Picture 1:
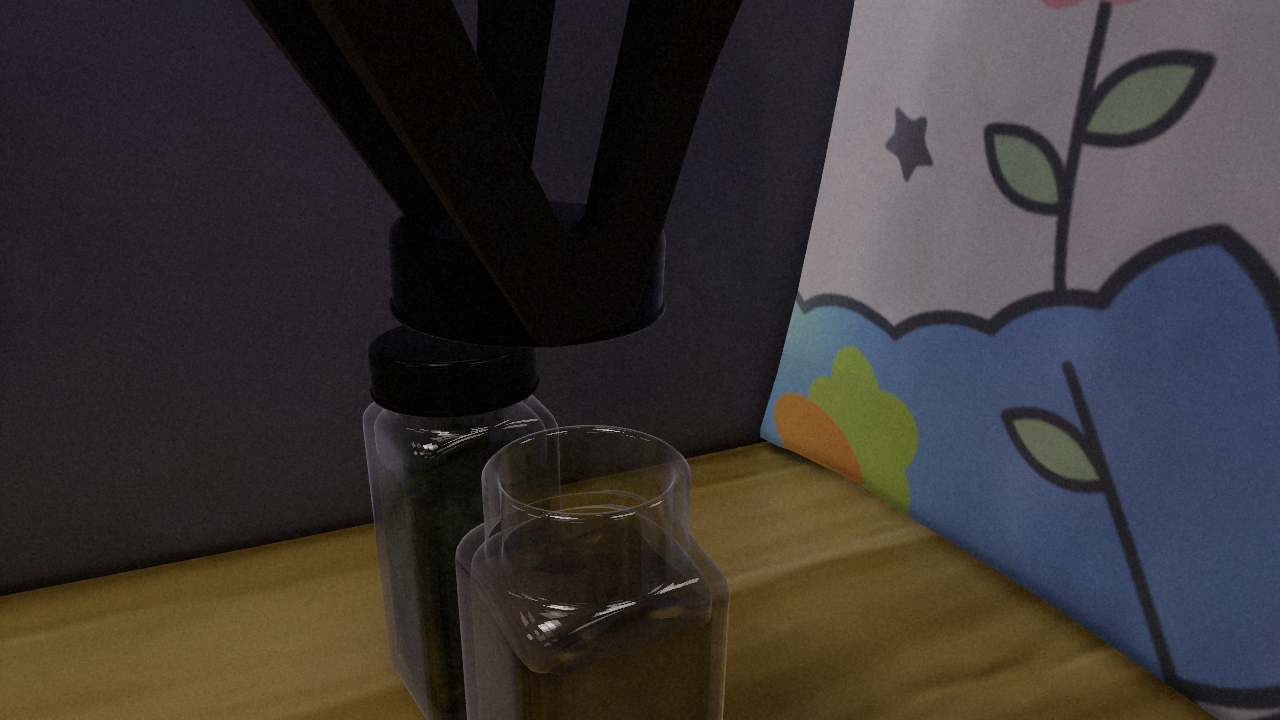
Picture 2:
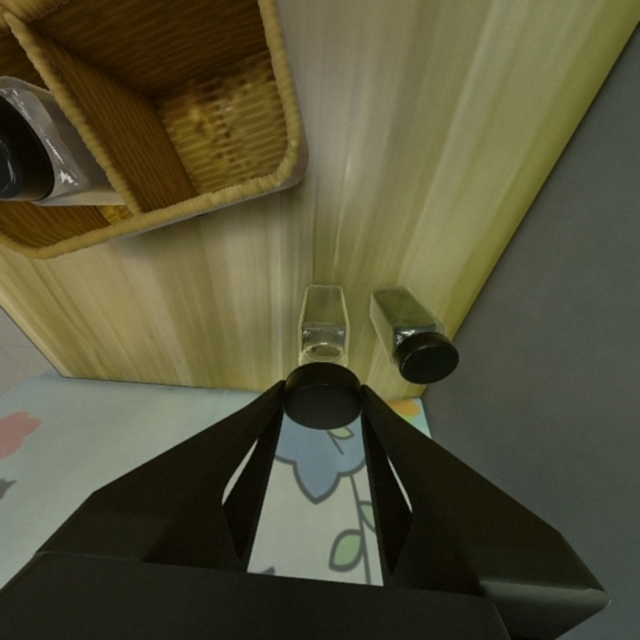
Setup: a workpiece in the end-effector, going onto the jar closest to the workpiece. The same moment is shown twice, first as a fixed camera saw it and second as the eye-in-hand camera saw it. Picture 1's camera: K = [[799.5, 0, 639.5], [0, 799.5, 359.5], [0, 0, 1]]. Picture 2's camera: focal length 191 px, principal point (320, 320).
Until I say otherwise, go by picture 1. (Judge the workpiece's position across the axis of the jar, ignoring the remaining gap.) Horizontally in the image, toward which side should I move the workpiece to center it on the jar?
The right.

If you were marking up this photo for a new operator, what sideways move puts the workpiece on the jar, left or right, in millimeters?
Right, 8.9 mm

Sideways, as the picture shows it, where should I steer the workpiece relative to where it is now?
Further right

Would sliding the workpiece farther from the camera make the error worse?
No

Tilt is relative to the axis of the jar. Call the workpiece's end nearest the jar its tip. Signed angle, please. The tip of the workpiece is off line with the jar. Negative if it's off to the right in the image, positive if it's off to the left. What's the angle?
1.5°

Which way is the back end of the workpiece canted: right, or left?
It's canted right.
